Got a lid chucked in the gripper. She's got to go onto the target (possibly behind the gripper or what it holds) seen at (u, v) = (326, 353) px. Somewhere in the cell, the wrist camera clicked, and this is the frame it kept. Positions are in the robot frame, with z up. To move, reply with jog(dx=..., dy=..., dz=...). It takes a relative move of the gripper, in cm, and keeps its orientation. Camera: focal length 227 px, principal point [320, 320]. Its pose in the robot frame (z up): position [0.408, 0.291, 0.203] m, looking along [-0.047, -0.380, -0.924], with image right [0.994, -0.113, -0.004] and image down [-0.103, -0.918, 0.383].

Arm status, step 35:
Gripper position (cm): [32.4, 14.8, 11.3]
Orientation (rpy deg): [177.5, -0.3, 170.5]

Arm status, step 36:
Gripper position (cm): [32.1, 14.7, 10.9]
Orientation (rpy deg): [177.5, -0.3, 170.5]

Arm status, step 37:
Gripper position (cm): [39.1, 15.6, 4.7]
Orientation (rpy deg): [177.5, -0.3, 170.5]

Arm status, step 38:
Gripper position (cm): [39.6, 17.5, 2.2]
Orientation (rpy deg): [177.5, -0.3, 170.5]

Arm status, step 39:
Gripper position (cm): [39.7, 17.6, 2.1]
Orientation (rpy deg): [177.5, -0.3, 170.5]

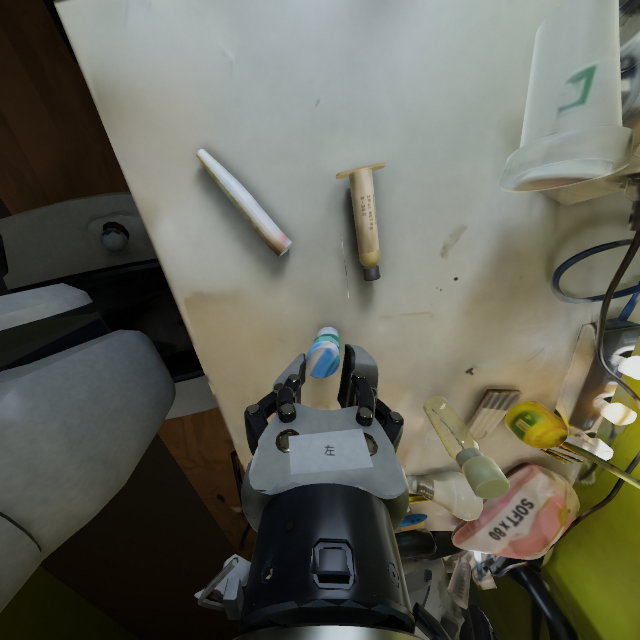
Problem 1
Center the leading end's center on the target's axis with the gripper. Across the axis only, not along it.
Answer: jog(dx=0.3, dy=-0.1, dz=0.0)
